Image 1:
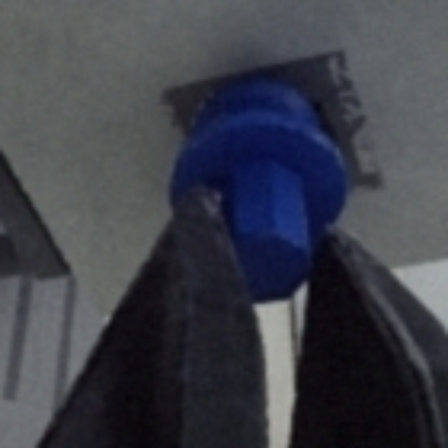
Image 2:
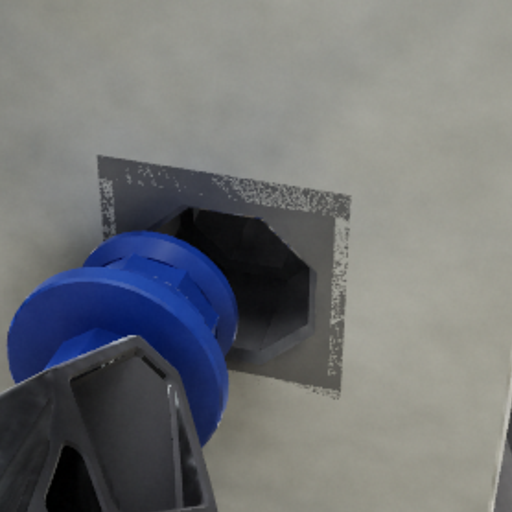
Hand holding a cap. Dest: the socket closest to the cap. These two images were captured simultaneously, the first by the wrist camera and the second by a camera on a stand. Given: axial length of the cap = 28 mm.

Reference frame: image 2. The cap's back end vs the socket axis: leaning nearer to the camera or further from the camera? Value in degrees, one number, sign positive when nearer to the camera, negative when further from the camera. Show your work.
Leading end at (164, 294)
10 mm back along its center line: (131, 346)
If it were straight, that would be at (134, 355)
The difference has a component of 6.2 px nearer to the camera
At about 6.76 px/mm, that's 6.2 / 6.76 = 0.9 mm
Its back end leans asin(0.9 / 10) = 5° that way, so its leading end points further from the camera
So: 5
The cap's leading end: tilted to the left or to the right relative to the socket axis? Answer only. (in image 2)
right
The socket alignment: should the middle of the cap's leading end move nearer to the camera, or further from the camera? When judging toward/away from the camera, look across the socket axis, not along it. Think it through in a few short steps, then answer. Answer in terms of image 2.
Image 2: leading end at (164, 294), socket at (223, 286)
Image 1: leading end at (254, 122), socket at (269, 141)
Let g be the gap along the axis, d the offset away from image 2's camera, and s the offset to the right in image 2
s ≈ -5.4 mm
In image 2 it looks 3.3 mm out along the axis: 0.68 g + 0.73 d + 0.02 s = 3.3
In image 1 it looks -2.3 mm across the axis (right is positive): -1.0 d - 0.01 s = -2.3
Solving: g = 2.5 mm, d = 2.4 mm
So: nearer
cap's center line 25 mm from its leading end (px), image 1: (261, 251)
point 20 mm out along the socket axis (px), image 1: (262, 244)
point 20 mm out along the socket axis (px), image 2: (165, 414)
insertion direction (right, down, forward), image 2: [0.28, -0.56, 0.78]
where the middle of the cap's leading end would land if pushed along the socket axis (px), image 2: (171, 279)
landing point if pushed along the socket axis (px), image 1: (255, 111)
